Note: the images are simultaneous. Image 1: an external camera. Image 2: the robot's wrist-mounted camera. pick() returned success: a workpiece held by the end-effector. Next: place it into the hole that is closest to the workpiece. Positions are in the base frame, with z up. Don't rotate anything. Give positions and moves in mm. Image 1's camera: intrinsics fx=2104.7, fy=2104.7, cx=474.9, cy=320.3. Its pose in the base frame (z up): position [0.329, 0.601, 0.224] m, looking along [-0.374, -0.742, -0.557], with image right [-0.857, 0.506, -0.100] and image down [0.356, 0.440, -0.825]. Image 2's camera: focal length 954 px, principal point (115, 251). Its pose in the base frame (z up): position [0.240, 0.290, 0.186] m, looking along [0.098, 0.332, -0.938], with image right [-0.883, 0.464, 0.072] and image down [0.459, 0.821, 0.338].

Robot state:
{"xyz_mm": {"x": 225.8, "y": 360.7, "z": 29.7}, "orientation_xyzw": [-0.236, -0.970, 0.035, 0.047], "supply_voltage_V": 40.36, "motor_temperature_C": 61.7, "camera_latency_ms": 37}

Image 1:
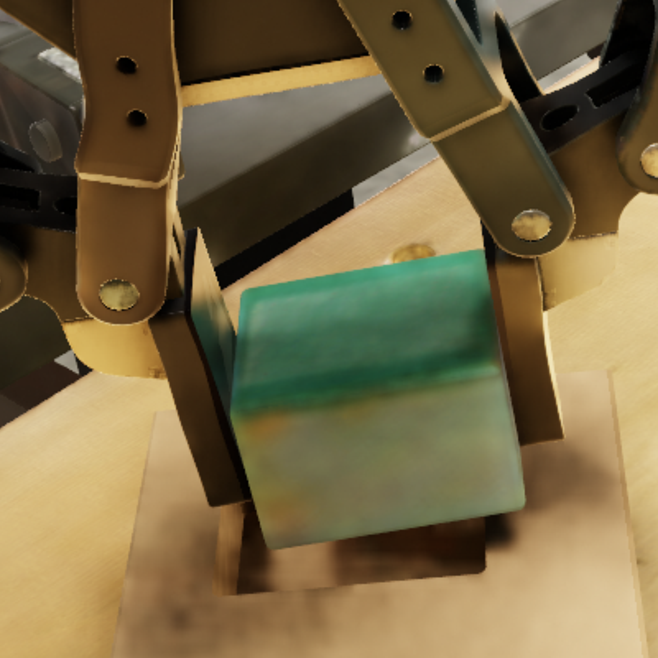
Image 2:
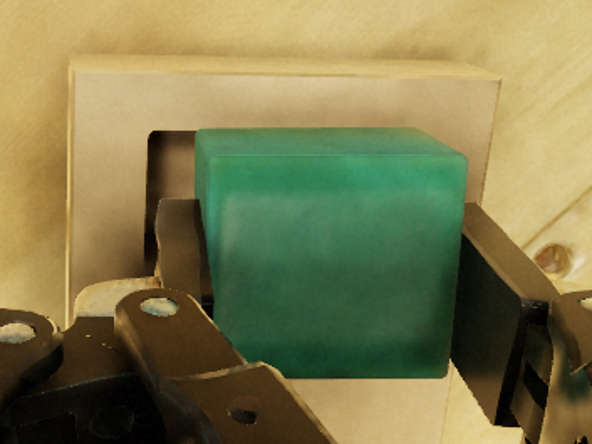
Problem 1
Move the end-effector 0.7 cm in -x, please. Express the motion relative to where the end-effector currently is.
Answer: {"x": -7.0, "y": 0.0, "z": 0.0}
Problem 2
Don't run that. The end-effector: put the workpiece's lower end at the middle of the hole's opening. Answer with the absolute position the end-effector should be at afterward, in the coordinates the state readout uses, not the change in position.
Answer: {"x": 233.7, "y": 359.6, "z": 25.1}
